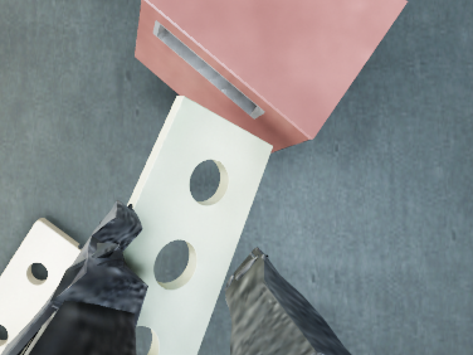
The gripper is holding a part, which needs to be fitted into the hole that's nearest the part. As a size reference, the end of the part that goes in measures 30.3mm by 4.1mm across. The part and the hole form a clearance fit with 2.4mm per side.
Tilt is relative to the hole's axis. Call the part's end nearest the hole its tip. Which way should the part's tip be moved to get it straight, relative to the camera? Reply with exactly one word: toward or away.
away

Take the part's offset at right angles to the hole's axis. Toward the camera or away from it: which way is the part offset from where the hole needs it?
Toward

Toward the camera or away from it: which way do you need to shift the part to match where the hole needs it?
Away

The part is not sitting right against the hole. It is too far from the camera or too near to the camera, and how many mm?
Too near to the camera, by 3.8 mm.

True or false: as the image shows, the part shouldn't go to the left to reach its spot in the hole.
False

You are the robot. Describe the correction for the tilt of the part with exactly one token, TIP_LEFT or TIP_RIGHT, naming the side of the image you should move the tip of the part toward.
TIP_RIGHT

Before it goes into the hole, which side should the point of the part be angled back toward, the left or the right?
It should be angled back toward the right.
